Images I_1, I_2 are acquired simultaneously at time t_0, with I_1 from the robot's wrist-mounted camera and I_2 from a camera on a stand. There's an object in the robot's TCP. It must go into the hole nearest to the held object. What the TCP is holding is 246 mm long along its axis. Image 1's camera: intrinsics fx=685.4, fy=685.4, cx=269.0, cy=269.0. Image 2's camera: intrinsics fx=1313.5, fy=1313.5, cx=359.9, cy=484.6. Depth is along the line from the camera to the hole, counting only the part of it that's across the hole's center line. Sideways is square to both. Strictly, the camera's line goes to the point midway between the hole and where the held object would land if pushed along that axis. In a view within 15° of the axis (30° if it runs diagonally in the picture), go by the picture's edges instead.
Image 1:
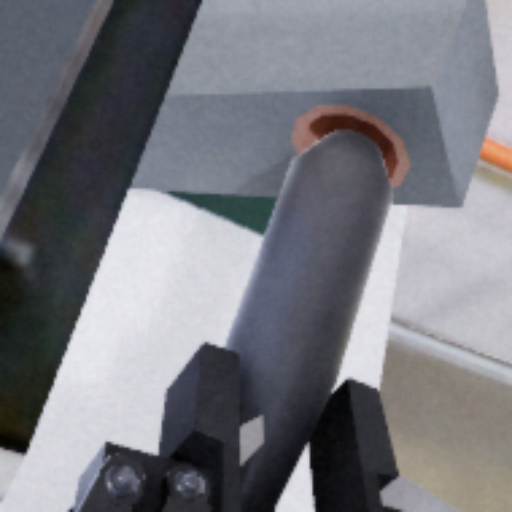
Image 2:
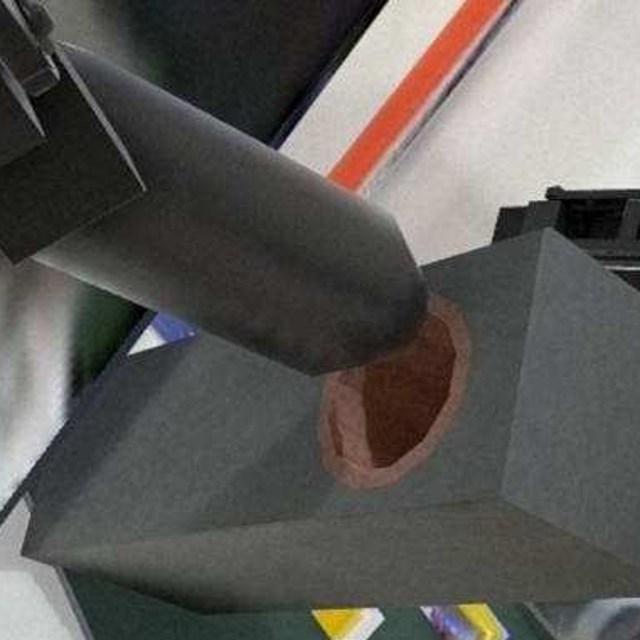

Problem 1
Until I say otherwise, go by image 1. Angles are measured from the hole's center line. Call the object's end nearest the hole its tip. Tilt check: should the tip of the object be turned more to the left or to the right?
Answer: right

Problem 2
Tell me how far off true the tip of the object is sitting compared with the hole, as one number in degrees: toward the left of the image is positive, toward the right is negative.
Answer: 5°

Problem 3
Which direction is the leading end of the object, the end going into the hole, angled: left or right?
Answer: left

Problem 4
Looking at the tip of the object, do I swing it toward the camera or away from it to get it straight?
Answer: Away

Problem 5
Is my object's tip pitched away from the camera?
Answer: No.

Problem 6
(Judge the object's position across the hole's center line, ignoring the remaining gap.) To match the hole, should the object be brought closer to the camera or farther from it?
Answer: Farther

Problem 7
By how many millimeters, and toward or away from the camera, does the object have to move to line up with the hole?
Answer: 9.0 mm away from the camera.

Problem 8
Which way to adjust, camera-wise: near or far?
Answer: Far.
